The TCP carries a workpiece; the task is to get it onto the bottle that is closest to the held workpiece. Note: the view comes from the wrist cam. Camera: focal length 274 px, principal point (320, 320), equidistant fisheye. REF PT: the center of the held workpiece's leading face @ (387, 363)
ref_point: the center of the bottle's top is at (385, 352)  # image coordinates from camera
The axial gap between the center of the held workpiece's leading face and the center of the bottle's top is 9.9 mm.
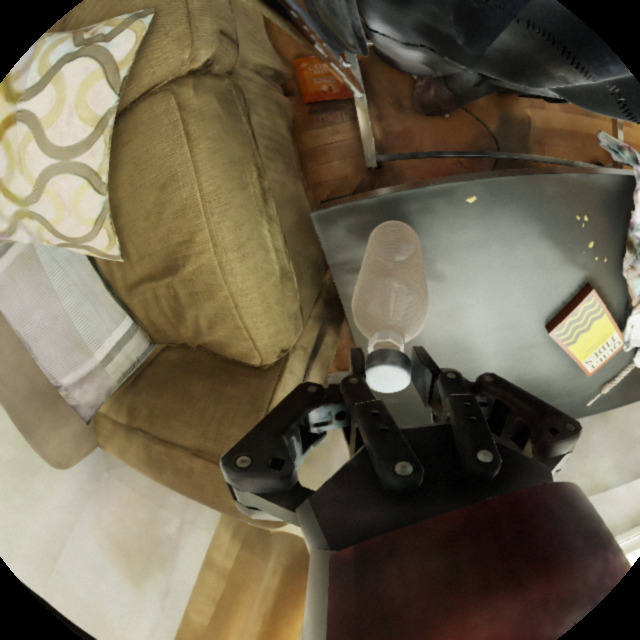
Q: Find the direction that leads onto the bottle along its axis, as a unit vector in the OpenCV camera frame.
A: [0.24, -0.60, 0.76]
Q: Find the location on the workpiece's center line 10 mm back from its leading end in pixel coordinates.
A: (386, 376)
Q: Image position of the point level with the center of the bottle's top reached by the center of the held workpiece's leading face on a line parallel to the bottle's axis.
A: (388, 352)
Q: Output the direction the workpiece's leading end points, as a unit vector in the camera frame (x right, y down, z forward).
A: [0.24, -0.67, 0.71]
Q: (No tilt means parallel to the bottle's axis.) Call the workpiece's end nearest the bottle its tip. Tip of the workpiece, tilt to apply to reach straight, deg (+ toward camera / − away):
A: -4.9°
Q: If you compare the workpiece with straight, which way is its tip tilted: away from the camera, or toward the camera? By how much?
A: Toward the camera, 4.9 degrees
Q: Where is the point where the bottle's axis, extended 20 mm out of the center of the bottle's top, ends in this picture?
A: (383, 375)
